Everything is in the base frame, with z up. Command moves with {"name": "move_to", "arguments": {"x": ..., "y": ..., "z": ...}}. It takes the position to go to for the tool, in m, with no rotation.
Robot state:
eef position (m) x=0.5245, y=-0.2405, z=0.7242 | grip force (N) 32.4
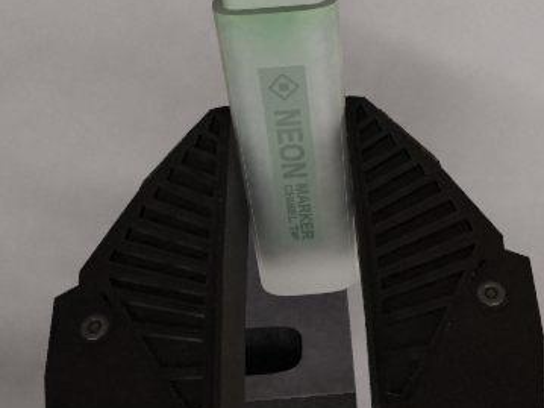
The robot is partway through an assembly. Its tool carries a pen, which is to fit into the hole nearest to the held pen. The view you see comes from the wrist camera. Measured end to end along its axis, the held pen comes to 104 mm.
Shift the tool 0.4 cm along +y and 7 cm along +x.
{"name": "move_to", "arguments": {"x": 0.5945, "y": -0.2365, "z": 0.7242}}

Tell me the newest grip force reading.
32.4 N
